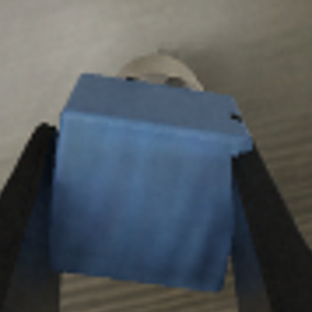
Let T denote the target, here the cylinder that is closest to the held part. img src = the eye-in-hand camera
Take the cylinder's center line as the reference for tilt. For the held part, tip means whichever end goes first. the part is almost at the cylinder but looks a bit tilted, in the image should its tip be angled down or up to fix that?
its tip should be angled down.

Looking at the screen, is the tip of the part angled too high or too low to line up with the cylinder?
Too high

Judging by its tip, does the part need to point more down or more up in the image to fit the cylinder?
down
